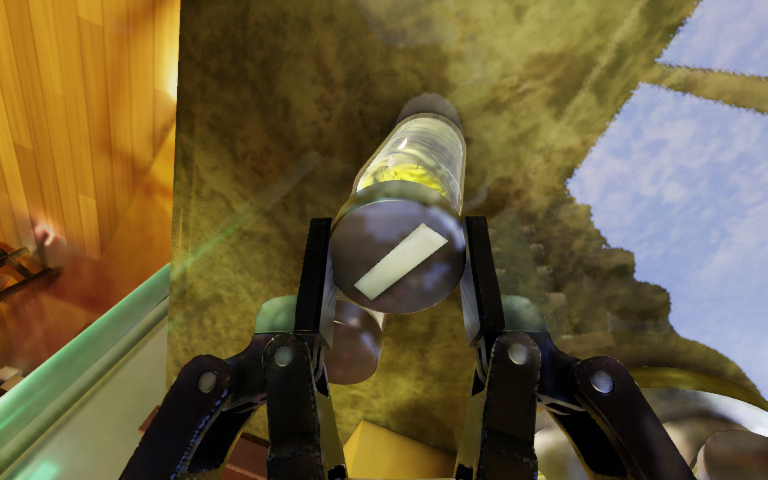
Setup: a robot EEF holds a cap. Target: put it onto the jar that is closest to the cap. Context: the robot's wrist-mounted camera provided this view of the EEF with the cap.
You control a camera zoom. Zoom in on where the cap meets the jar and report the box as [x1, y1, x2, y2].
[300, 140, 530, 370]
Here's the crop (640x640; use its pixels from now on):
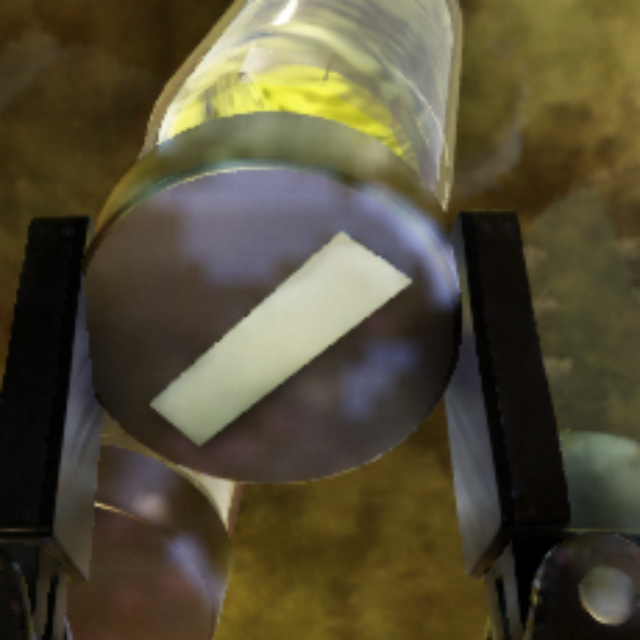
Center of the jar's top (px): (278, 221)
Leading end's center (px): (272, 281)
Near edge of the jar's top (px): (320, 75)
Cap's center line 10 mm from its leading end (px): (268, 325)
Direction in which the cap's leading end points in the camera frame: [0.07, -0.51, 0.86]
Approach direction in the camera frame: [0.17, -0.50, 0.85]
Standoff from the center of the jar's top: 5.0 mm
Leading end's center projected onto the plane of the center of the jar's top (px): (277, 262)
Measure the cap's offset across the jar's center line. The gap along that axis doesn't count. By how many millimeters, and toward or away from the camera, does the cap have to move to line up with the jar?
5.8 mm toward the camera.
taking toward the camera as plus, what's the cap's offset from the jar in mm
-5.8 mm
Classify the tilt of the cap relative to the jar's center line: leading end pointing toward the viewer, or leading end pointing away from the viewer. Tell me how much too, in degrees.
1.3 degrees away
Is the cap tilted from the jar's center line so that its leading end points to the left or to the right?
Left
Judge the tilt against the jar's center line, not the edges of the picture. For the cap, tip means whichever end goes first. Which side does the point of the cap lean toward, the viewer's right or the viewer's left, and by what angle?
The viewer's left, 5.9°
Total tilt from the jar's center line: 6.0 degrees
